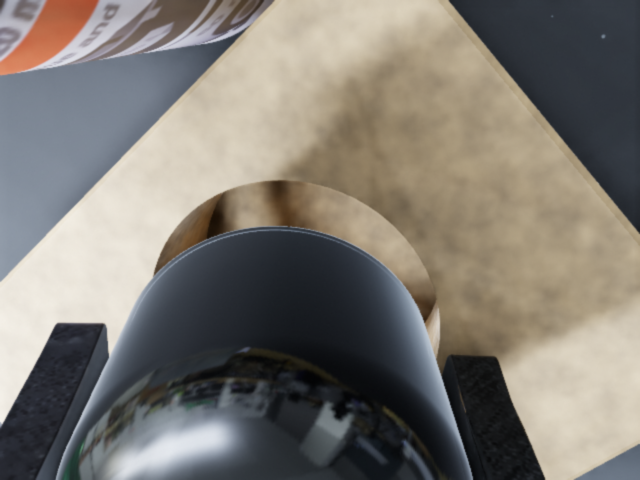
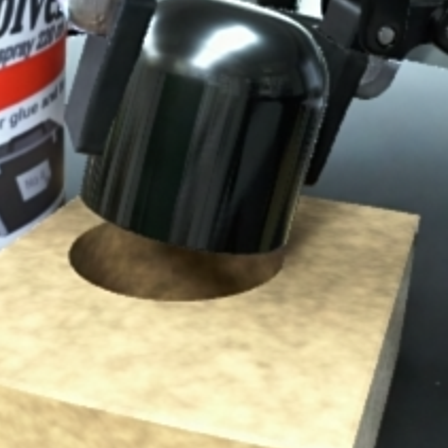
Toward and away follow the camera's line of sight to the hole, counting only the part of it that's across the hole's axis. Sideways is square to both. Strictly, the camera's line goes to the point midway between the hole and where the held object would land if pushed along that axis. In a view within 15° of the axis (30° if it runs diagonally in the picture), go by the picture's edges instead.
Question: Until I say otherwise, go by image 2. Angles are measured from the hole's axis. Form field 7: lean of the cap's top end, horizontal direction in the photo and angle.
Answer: Right, 11°
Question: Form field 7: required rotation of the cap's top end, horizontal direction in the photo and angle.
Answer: Left, 11°
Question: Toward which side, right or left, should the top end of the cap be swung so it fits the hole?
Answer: left
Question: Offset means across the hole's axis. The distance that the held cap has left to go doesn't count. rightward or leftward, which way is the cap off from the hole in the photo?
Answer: rightward
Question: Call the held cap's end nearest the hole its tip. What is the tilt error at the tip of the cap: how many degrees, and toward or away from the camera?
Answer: 4° toward the camera
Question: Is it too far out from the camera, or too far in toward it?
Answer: Too far in toward the camera, 3 mm.
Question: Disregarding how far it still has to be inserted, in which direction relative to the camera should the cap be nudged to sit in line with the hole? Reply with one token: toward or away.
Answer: away
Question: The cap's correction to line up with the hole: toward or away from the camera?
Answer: Away
